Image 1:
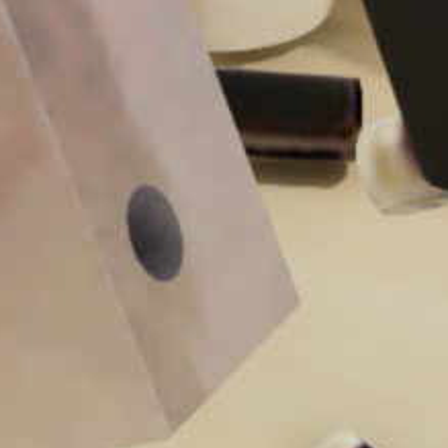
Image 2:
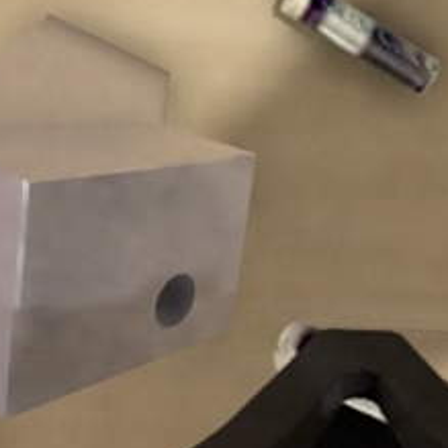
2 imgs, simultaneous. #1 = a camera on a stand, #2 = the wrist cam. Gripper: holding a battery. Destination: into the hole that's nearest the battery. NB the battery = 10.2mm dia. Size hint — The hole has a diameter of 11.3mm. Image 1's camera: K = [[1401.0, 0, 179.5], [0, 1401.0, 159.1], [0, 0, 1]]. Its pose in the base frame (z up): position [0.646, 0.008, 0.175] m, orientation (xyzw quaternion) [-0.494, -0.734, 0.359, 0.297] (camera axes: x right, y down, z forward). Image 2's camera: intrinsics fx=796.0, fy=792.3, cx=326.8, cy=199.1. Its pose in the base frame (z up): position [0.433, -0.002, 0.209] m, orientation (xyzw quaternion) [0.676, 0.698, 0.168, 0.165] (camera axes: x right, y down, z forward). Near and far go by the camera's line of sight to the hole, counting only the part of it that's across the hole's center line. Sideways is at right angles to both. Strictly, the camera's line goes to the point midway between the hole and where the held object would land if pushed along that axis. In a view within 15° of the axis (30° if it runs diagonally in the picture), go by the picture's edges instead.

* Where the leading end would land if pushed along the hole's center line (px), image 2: (176, 297)
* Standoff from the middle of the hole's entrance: 26.8 mm
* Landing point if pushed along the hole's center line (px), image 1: (159, 232)
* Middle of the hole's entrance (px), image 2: (175, 300)
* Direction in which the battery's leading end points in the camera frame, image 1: [-0.83, 0.25, 0.49]
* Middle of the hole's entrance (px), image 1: (155, 232)
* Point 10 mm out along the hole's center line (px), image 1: (230, 212)
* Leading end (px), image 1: (368, 174)
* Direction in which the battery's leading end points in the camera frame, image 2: [-0.83, -0.26, 0.49]
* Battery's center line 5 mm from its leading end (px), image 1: (411, 163)
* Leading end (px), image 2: (285, 343)
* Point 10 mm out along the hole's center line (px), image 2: (213, 317)
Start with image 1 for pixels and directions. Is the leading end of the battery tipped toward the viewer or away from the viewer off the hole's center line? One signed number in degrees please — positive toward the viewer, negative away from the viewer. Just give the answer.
0
